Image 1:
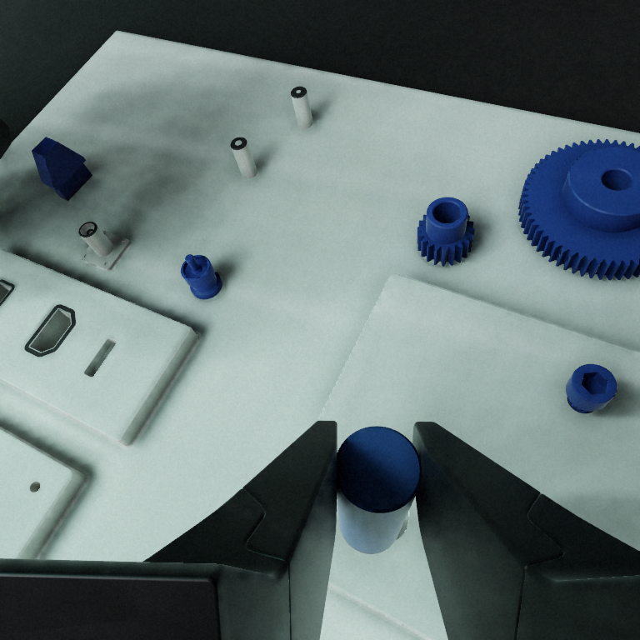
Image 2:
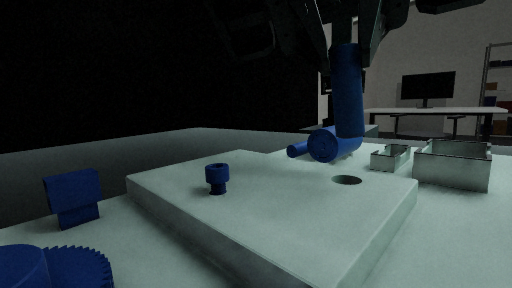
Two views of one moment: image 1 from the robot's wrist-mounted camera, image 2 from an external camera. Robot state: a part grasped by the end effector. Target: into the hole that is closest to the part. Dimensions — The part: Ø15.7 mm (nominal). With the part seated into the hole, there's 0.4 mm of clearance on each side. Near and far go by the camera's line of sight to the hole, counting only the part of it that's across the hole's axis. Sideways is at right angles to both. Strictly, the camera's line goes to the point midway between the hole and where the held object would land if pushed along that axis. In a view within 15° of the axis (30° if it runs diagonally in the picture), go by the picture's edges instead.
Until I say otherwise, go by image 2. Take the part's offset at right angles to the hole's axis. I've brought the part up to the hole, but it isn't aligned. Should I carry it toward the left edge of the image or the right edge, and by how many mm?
The left edge, 2 mm
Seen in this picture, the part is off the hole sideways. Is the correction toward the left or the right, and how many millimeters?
Toward the left, 2 mm
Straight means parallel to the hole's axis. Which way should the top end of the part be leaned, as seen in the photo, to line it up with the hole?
Right
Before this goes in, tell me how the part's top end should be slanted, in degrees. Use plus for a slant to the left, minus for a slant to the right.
-6°
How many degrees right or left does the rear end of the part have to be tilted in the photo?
6° right.
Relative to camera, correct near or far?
Near
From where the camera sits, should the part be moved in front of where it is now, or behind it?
in front
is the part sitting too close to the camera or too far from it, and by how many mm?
too far from the camera, 6 mm
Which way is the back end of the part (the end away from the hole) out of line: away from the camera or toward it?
Toward it
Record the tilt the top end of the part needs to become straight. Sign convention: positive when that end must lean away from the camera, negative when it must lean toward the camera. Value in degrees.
3°
